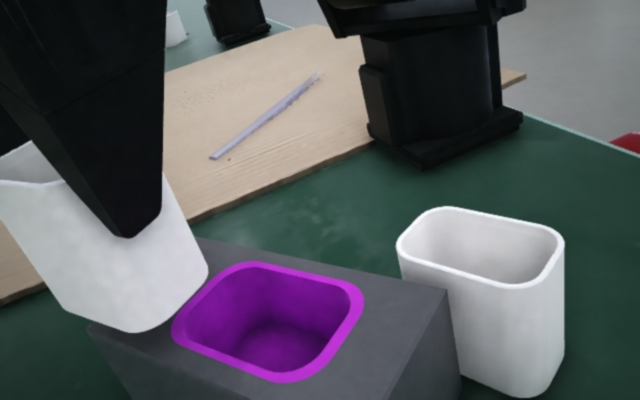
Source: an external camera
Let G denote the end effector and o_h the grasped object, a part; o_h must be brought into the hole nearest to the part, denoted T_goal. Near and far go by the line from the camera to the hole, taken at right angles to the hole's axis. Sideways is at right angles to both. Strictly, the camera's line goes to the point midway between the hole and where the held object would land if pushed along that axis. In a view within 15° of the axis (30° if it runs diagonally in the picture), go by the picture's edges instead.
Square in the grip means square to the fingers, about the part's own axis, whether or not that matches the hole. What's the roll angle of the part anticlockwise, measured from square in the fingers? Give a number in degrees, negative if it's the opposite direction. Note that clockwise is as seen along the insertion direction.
-0.8

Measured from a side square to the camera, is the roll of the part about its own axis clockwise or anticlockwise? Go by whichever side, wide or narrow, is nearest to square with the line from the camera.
Anticlockwise

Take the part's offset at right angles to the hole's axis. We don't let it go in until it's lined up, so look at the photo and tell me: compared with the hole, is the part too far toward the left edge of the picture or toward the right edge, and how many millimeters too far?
Toward the left edge, 27.5 mm

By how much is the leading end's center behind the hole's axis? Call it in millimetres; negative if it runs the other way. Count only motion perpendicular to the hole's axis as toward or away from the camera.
17.6

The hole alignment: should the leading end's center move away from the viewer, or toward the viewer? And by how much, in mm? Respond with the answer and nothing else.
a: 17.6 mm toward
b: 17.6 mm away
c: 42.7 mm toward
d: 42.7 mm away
a

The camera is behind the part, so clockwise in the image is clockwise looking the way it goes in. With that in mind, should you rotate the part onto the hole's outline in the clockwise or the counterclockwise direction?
Rotate it in the clockwise direction.
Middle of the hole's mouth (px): (264, 312)
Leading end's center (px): (135, 287)
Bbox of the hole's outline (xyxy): [183, 267, 350, 372]
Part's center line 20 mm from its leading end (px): (100, 228)
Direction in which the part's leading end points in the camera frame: [0.25, 0.83, 0.49]

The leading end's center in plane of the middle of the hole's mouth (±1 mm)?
No
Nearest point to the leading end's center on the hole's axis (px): (247, 271)
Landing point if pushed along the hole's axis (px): (157, 325)
